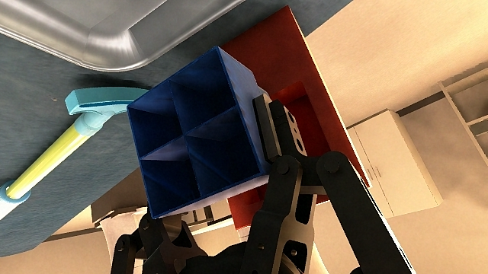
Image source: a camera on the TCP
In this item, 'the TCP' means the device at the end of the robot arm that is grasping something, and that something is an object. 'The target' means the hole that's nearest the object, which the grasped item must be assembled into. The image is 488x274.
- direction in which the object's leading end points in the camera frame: [0.45, 0.10, 0.88]
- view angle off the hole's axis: 22°

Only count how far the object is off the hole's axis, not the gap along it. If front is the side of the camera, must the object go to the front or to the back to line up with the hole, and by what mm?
To the front, 18.3 mm.

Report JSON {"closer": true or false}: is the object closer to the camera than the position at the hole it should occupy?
{"closer": false}
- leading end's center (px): (241, 144)

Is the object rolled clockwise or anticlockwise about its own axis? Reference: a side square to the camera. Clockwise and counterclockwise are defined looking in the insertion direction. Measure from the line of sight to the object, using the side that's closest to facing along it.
anticlockwise
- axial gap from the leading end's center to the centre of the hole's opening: 7.6 mm

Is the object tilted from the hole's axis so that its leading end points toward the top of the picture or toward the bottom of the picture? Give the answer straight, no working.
up

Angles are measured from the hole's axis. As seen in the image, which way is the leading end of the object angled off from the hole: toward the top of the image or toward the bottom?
top
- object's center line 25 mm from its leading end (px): (221, 141)
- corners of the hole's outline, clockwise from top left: (220, 120), (301, 79), (340, 172), (246, 206)
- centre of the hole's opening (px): (273, 143)
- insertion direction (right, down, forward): [0.45, 0.17, 0.88]
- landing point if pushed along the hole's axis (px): (246, 145)
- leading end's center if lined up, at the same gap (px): (269, 141)
